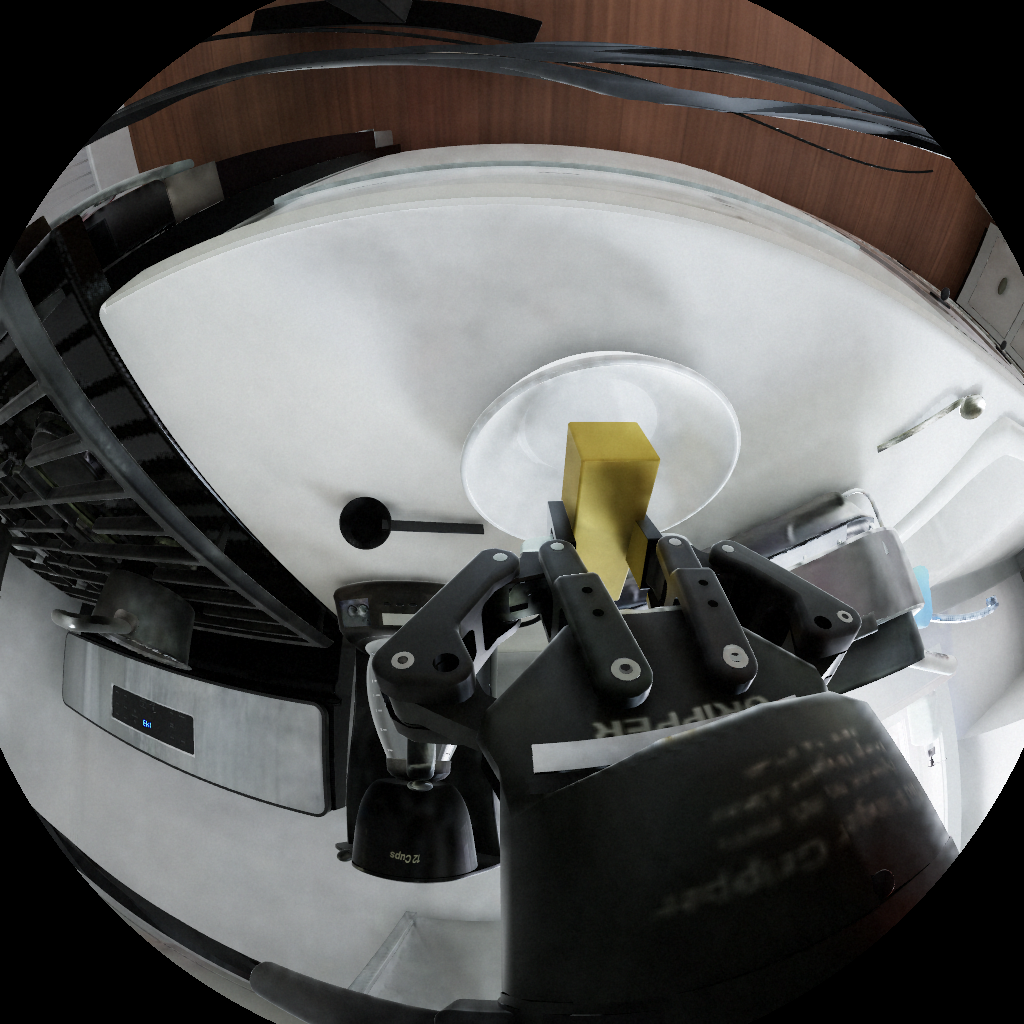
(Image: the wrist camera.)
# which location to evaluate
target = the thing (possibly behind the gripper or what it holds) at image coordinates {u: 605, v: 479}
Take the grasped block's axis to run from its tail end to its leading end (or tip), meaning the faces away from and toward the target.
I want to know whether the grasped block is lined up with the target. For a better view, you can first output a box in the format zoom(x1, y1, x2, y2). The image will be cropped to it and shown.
zoom(280, 240, 830, 790)
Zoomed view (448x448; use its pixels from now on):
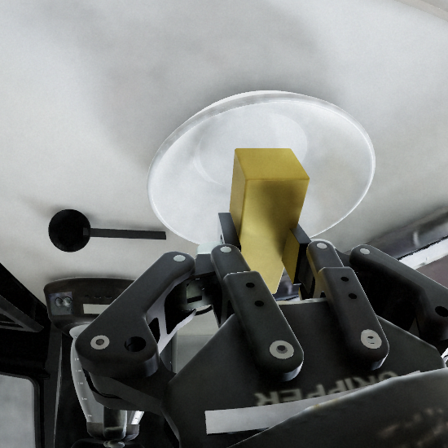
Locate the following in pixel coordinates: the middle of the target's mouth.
(264, 195)
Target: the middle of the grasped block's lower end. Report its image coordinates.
(253, 213)
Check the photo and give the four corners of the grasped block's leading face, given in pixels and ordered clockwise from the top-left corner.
(234, 146), (291, 147), (266, 261), (223, 263)
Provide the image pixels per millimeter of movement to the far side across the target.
1.1
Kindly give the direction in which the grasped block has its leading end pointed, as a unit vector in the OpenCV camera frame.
[-0.02, -0.67, 0.74]
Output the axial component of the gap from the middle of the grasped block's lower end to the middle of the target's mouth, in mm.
11.3
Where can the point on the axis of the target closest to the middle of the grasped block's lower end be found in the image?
(268, 211)
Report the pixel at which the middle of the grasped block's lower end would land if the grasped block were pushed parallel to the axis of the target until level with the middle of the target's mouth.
(251, 197)
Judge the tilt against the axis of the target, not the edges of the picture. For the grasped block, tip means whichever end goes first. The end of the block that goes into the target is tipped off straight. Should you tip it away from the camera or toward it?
toward
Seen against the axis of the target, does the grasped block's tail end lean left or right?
Right
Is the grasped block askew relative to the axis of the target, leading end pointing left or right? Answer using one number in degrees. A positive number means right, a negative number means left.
-4
